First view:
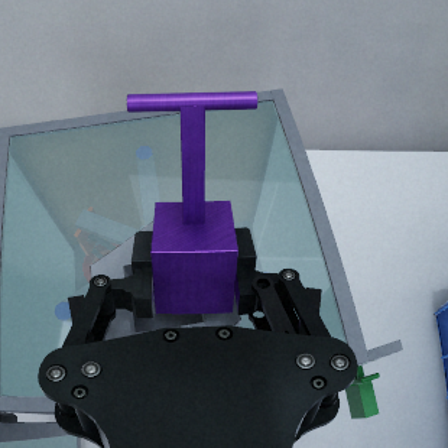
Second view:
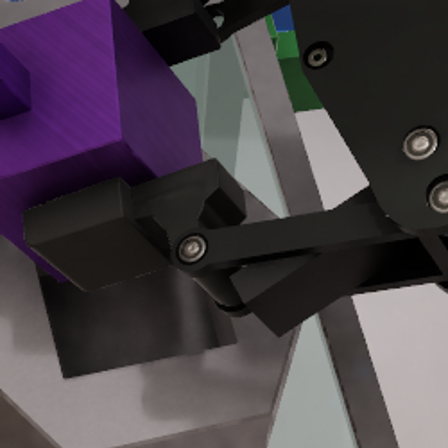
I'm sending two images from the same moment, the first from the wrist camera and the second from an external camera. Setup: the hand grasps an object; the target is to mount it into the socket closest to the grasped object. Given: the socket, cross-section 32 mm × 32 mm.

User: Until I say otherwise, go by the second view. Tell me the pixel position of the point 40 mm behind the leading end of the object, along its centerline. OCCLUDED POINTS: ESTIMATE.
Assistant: (10,70)

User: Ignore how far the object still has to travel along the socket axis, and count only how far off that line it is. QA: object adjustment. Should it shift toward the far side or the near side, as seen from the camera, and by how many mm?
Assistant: Near side, 13.6 mm

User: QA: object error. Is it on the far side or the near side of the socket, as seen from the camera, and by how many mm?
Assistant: Far side, 13.6 mm

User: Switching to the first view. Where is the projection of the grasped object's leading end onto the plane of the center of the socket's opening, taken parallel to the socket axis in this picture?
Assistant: (193,294)

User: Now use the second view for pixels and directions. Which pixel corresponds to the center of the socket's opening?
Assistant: (131,286)

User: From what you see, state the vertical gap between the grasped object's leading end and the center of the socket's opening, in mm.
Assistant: 11.4 mm

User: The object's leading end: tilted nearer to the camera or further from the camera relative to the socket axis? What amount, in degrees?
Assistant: further, 1°

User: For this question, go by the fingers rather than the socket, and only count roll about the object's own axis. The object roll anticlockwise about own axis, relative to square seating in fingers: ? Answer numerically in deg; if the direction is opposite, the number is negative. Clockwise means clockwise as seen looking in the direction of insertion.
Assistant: -1

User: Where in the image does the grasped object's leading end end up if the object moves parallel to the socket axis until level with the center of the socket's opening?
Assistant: (128,223)

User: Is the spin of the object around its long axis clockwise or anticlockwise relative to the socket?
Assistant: clockwise

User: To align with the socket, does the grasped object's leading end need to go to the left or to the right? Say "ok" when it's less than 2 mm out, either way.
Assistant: ok

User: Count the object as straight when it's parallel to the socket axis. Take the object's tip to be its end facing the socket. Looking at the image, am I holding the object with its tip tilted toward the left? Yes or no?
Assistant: No

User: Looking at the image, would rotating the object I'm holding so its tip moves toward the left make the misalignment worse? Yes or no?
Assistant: No

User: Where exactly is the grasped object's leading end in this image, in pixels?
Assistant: (129,190)

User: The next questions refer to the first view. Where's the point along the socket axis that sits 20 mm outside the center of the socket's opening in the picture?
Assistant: (159,280)

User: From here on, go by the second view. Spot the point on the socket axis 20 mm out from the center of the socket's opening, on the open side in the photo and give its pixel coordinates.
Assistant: (132,230)

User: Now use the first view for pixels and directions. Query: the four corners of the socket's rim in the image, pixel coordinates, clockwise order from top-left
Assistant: (122,265), (192,254), (205,321), (130,333)

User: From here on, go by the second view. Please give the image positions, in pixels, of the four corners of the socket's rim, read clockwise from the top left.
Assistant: (26,229), (195,199), (238,343), (63,379)

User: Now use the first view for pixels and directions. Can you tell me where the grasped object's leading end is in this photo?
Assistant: (193,287)

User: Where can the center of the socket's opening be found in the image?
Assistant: (162,293)

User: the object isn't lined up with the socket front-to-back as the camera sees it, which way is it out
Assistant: forward, toward the camera

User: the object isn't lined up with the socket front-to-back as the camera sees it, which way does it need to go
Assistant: back, away from the camera
